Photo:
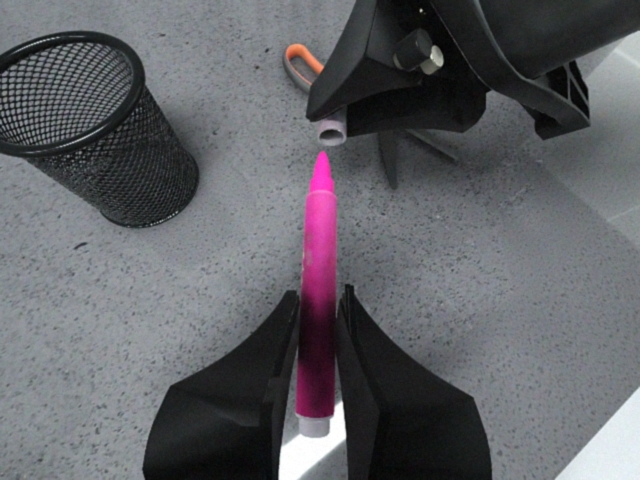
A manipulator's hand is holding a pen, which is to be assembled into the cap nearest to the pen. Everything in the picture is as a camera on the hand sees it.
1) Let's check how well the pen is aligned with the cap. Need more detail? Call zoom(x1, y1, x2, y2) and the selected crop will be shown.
zoom(280, 100, 380, 200)
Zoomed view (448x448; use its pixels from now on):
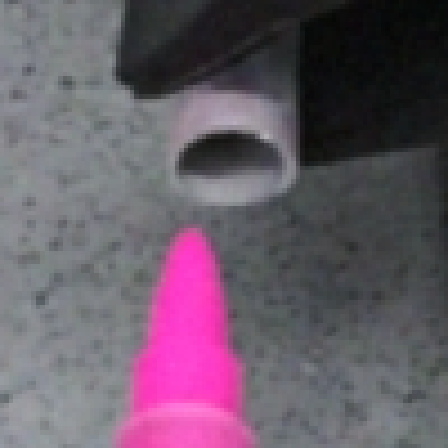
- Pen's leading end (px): (191, 233)
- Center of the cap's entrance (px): (230, 168)
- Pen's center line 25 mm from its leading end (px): (185, 435)
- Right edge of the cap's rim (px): (285, 169)
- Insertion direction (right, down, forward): [0.03, -0.94, 0.33]
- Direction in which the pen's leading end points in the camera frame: [0.03, -0.95, 0.31]
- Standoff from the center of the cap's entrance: 9.5 mm
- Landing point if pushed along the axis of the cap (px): (193, 162)
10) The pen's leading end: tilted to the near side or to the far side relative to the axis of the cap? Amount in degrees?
Near side, 1°
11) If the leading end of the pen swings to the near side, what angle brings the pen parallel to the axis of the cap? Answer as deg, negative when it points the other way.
-1
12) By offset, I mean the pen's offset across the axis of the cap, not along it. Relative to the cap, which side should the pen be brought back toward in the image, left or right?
Right
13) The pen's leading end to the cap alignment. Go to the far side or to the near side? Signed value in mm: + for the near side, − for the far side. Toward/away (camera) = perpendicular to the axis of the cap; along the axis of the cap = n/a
-0.9
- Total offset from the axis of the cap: 4.3 mm
